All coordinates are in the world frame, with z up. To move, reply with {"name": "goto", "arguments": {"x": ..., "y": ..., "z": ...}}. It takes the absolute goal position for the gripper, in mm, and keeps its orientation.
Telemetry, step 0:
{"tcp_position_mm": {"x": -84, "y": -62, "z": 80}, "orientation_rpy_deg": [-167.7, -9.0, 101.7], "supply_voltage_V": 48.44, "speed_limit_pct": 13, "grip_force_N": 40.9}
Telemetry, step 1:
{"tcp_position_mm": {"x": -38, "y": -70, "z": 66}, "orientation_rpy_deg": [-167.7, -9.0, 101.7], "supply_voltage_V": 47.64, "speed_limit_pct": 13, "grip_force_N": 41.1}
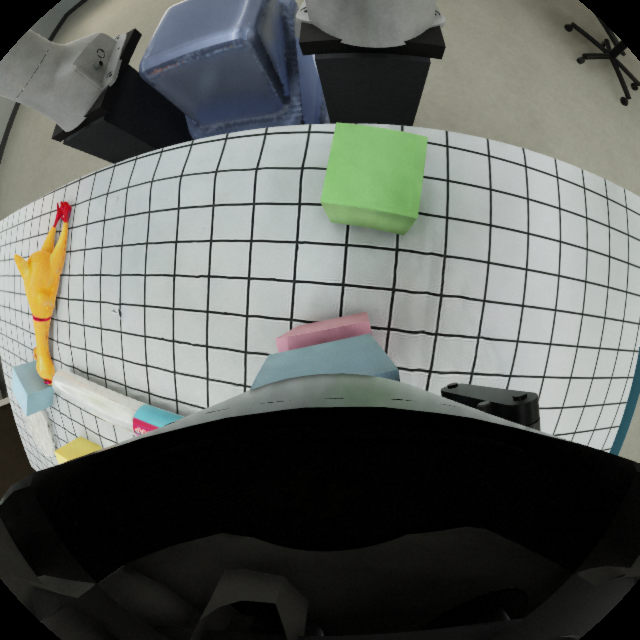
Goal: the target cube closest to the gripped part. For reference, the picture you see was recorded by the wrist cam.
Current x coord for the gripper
-38 mm

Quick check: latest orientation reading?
[-167.7, -9.0, 101.7]

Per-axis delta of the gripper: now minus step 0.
{"x": 46, "y": -8, "z": -14}

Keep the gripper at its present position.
{"name": "goto", "arguments": {"x": -38, "y": -70, "z": 66}}
